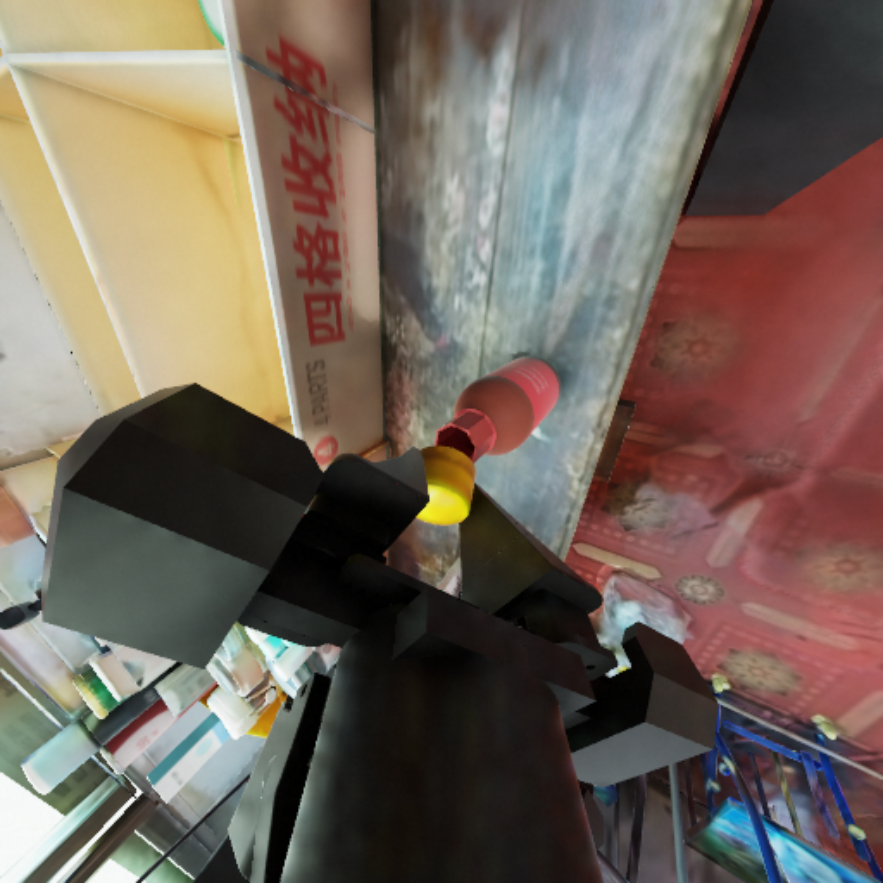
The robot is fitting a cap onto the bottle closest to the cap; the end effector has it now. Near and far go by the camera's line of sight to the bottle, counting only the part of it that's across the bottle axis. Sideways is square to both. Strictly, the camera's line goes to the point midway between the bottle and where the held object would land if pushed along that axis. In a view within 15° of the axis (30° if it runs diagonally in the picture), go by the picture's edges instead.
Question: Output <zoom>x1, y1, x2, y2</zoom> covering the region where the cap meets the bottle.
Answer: <zoom>360, 360, 540, 540</zoom>
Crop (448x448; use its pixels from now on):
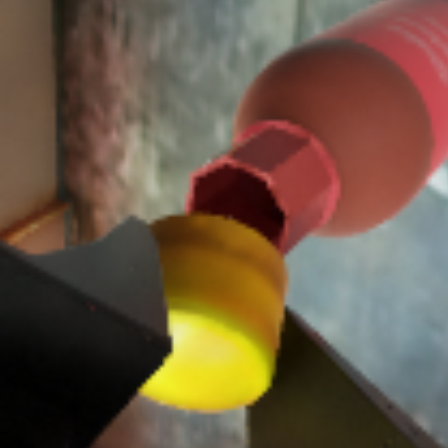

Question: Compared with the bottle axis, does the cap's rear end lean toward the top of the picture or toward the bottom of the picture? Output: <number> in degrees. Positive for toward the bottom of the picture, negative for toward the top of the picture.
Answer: 26

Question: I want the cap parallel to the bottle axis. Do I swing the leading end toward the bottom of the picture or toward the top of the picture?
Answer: down
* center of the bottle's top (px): (235, 215)
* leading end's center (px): (209, 263)
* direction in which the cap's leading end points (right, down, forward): [0.20, -0.70, 0.69]
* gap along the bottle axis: 17.7 mm
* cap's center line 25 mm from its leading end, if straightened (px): (142, 320)
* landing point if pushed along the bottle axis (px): (248, 230)
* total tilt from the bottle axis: 27 degrees
